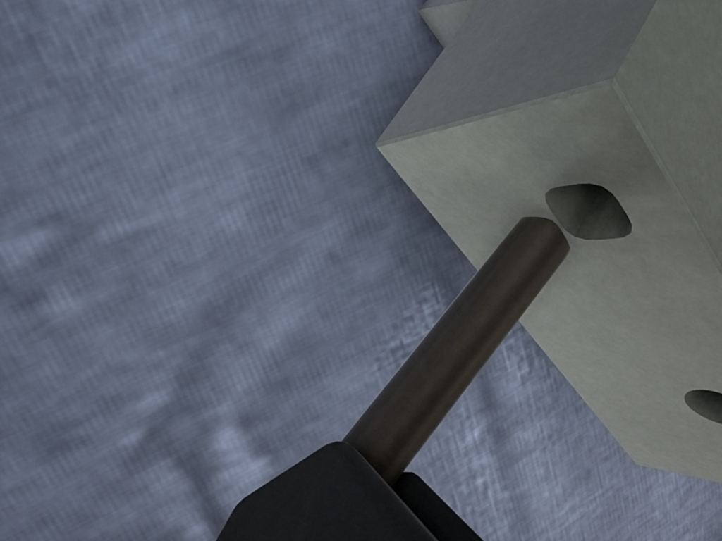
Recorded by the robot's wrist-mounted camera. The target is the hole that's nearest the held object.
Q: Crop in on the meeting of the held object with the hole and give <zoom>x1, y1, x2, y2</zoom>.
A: <zoom>340, 80, 720, 460</zoom>
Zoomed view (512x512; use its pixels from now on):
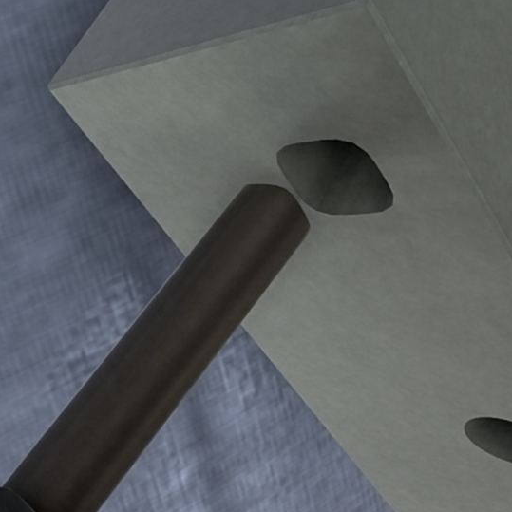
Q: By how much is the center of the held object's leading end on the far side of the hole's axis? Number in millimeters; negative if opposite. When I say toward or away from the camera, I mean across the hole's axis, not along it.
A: 0
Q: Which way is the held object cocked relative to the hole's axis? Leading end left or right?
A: Right
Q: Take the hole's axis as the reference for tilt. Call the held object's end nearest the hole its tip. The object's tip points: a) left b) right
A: b
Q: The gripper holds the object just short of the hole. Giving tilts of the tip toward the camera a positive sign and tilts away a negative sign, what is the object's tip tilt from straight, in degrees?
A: +3°
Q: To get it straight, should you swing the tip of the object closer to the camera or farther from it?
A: farther
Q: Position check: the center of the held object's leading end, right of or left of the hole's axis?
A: Left
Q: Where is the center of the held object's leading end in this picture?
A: [279, 204]
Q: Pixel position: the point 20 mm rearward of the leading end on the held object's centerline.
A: [152, 367]
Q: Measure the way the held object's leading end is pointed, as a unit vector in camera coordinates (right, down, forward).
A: [0.63, -0.71, 0.32]
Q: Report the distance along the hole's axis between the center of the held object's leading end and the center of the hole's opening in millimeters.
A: 5 mm
